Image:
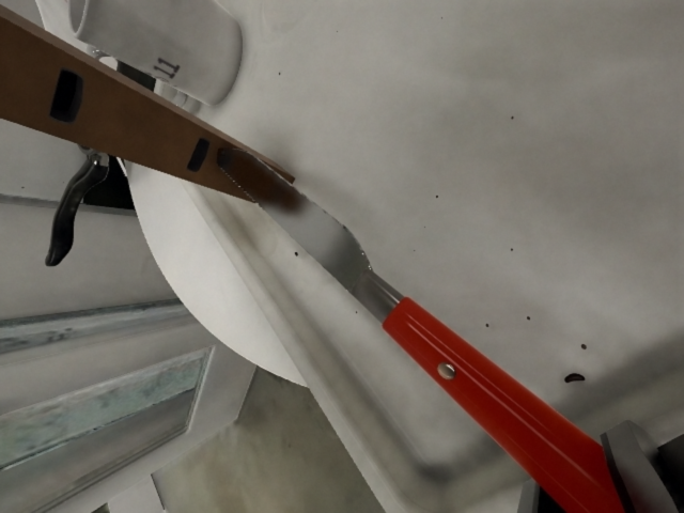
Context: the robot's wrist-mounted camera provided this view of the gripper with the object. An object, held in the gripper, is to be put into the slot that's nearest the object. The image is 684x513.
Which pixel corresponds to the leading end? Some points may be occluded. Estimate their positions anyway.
[218, 150]

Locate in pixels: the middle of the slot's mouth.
[199, 155]

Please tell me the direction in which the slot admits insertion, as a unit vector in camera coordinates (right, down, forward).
[-0.67, -0.61, 0.43]

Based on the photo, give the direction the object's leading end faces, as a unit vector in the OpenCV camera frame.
[-0.69, -0.59, 0.42]

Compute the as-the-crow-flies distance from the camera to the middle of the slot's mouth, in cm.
15.5 cm

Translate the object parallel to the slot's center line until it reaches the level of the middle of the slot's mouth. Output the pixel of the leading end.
[217, 150]
